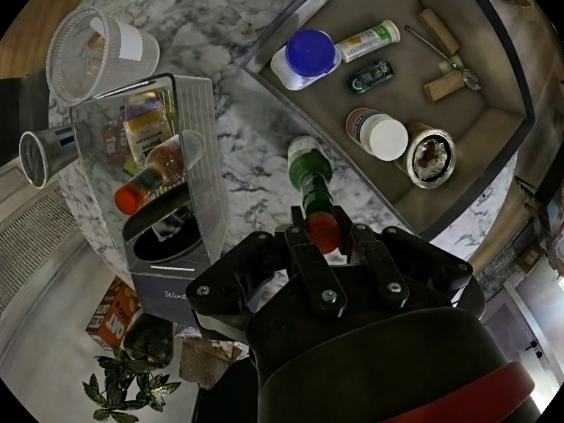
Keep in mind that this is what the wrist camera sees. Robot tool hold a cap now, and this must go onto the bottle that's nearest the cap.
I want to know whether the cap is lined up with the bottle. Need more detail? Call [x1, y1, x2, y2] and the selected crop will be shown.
[270, 170, 370, 270]
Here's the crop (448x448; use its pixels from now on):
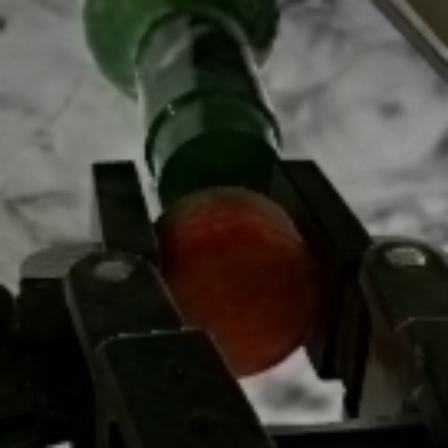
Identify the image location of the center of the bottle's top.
(223, 187)
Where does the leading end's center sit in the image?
(218, 261)
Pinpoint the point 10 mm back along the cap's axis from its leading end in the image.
(231, 291)
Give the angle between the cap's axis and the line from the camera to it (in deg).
29.6
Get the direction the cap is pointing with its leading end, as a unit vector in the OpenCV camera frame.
[-0.05, -0.39, 0.92]
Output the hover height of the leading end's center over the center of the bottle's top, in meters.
0.020
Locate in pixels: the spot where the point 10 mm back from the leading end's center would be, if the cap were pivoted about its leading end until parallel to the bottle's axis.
(226, 299)
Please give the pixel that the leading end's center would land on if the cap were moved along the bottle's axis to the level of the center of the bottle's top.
(205, 194)
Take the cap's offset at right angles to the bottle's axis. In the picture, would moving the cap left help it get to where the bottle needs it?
No
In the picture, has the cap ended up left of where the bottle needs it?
Yes
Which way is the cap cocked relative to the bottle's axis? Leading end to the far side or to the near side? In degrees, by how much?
6.5° to the far side
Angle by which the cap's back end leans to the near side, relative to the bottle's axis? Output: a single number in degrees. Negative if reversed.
+6.5
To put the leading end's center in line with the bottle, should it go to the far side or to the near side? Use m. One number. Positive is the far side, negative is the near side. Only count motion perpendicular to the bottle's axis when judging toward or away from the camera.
-0.001
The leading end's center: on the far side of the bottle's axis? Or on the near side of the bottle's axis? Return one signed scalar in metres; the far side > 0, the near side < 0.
+0.001
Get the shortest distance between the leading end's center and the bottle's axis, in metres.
0.003
